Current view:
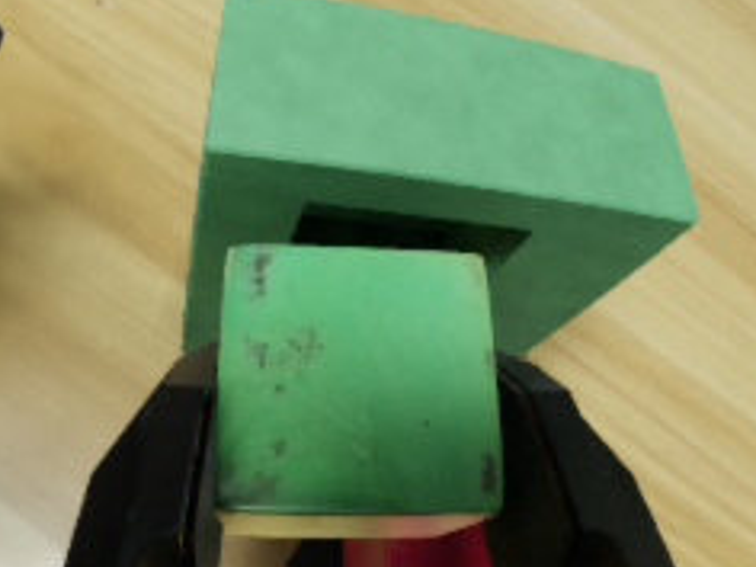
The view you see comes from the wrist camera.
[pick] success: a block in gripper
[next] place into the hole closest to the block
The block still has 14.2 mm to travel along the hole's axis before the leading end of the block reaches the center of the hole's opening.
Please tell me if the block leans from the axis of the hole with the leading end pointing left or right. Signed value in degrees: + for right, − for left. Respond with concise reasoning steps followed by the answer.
Leading end at (344, 298)
30 mm back along its center line: (345, 470)
If it were straight, that would be at (345, 470)
The difference has a component of 0.4 px right
At about 6.29 px/mm, that's 0.4 / 6.29 = 0.1 mm
Its back end leans asin(0.1 / 30) = 0° that way
Answer: 0

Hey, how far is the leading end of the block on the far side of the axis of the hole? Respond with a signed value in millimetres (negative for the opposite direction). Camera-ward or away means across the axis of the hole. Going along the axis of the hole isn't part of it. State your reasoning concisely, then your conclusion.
Leading end at (344, 298), hole at (390, 269)
Gap along the axis ≈ 14.2 mm
Pushed straight in, it lands at (343, 227)
Its miss has a component of 43.2 px toward the camera
Scale that way ≈ 2.41 px/mm
Offset = 43.2 / 2.41 = 17.9 mm
Answer: -17.9

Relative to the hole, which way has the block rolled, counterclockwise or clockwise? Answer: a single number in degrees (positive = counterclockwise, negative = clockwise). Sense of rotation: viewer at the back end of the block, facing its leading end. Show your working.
Across its leading end, its midline runs from (229, 294) to (455, 302)
Matched to the hole, that would run from (230, 287) to (450, 308)
So it's rolled about 8° counterclockwise
Answer: 8

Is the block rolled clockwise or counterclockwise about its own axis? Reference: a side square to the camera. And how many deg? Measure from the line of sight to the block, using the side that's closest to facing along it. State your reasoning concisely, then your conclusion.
Across its leading end, its midline runs from (229, 294) to (455, 302)
Square to the camera, that would run from (231, 299) to (457, 297)
So it's rolled about 7° clockwise
Answer: clockwise, 7 deg

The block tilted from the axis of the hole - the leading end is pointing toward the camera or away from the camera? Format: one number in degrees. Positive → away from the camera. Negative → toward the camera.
0
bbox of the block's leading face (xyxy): [226, 240, 487, 340]
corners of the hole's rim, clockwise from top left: (305, 201), (536, 231), (450, 318), (267, 301)
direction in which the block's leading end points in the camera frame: [0.00, -0.90, 0.44]
